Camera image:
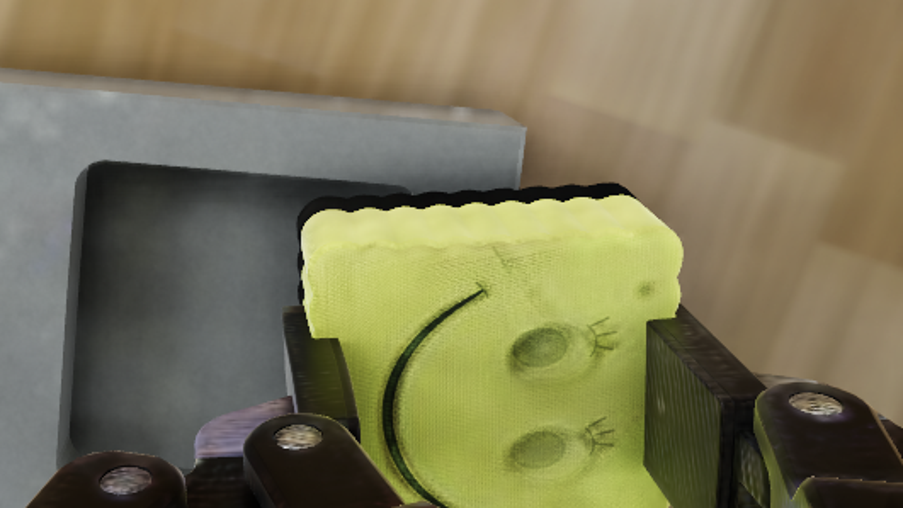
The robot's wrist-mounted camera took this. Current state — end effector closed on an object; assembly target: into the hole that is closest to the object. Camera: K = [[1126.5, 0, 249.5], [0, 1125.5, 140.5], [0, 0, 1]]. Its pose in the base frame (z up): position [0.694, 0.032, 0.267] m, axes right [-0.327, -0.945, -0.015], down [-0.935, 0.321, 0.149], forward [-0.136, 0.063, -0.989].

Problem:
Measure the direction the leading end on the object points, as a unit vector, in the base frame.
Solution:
[0.11, 0.00, -0.99]
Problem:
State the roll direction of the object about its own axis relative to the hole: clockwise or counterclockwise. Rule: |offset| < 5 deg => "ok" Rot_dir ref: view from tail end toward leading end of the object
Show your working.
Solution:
Across its leading end, its midline runs from [299, 355] to [628, 339]
Matched to the hole, that would run from [299, 335] to [626, 358]
So it's rolled about 7° counterclockwise
=> counterclockwise
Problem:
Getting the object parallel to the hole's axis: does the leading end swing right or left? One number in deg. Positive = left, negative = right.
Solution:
-1
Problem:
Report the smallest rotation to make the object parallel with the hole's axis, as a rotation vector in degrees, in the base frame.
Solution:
[0, 6, 0]
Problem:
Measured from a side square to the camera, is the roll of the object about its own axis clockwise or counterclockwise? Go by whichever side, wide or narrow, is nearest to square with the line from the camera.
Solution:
clockwise
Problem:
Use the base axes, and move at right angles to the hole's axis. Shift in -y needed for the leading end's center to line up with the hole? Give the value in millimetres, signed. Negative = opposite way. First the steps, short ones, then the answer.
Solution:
Move right ≈ -34.6 mm, along [-0.11, -0.99, 0.00]
Move away from the camera ≈ -6.7 mm, along [-0.99, 0.11, 0.00]
y: -34.6 × -0.99 + -6.7 × 0.11 = 33.5 mm
=> -33.5
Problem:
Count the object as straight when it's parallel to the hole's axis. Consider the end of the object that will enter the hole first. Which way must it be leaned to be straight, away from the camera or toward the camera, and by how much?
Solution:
Away from the camera, 6°
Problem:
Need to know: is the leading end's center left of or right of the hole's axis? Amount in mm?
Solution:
right, 34.6 mm
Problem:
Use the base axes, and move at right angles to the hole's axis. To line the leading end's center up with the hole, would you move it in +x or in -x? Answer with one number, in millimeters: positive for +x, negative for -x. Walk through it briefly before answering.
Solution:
Move right ≈ -34.6 mm, along [-0.11, -0.99, 0.00]
Move away from the camera ≈ -6.7 mm, along [-0.99, 0.11, 0.00]
x: -34.6 × -0.11 + -6.7 × -0.99 = 10.4 mm
=> 10.4
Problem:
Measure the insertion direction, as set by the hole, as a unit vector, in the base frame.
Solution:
[0.00, 0.00, -1.00]
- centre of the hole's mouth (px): [235, 342]
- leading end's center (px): [464, 347]
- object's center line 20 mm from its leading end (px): [494, 409]
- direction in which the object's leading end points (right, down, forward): [-0.02, -0.25, 0.97]
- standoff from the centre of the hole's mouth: 4.5 mm
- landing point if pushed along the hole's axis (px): [459, 337]
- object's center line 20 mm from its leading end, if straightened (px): [489, 395]
